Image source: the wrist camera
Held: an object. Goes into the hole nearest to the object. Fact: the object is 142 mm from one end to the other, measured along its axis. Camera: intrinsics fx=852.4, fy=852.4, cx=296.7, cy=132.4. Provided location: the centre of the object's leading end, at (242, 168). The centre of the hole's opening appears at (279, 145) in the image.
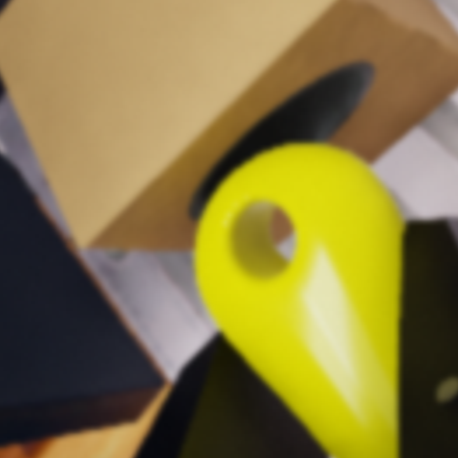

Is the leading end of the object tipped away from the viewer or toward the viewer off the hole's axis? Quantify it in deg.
10° toward
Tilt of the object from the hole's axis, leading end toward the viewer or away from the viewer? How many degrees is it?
10° toward
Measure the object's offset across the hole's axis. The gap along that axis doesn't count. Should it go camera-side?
No.
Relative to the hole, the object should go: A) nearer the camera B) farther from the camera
B
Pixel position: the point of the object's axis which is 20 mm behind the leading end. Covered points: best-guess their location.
(317, 287)
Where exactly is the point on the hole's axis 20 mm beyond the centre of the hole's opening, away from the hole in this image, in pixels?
(345, 253)
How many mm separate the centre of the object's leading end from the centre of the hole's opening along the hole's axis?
4 mm
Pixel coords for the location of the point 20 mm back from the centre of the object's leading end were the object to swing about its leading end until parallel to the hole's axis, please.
(310, 285)
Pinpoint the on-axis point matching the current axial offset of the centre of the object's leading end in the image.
(290, 164)
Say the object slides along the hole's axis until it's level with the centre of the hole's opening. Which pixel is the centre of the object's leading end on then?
(231, 148)
